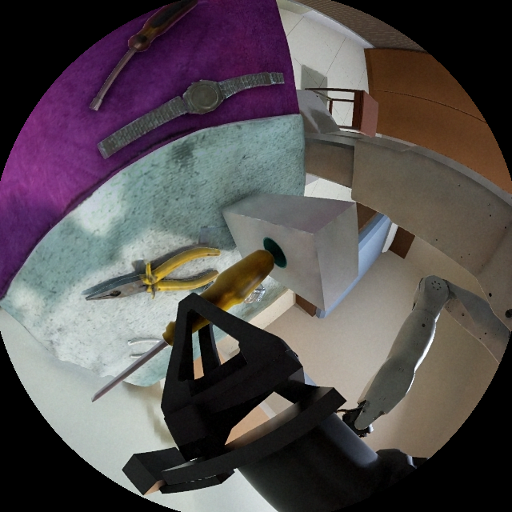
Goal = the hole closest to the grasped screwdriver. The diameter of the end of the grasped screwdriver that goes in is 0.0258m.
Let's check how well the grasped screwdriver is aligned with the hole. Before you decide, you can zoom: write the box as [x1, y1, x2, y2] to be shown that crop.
[160, 190, 340, 370]
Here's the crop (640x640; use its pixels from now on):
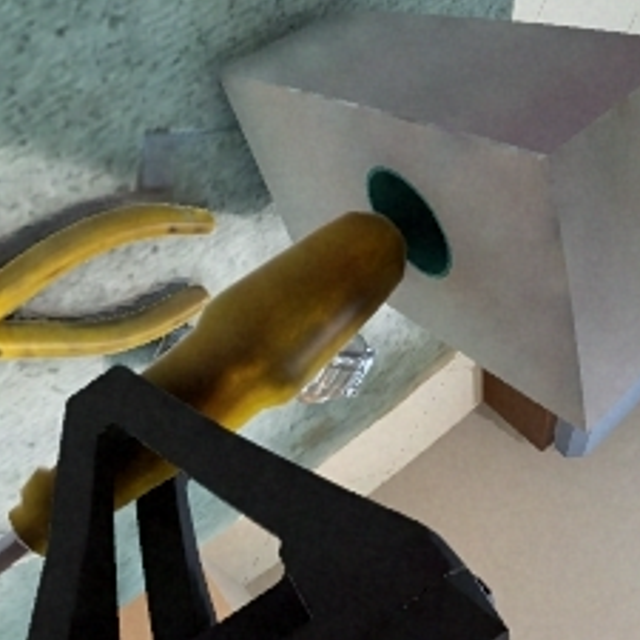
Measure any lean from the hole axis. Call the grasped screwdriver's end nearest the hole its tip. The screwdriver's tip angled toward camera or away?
toward
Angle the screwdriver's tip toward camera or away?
away
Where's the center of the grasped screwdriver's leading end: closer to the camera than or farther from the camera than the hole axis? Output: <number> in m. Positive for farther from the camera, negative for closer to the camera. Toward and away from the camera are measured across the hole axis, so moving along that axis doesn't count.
0.000
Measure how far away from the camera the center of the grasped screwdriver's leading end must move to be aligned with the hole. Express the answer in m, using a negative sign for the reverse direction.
0.000
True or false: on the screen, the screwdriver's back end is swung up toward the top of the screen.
False
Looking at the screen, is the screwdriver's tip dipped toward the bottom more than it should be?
No
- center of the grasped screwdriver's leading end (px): [390, 231]
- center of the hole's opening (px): [407, 223]
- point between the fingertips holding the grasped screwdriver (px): [128, 404]
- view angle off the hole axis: 66°
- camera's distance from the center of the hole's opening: 14.4 cm
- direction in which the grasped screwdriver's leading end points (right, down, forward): [0.74, -0.61, 0.28]
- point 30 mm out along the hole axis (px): [296, 299]
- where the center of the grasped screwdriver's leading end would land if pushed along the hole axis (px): [405, 221]
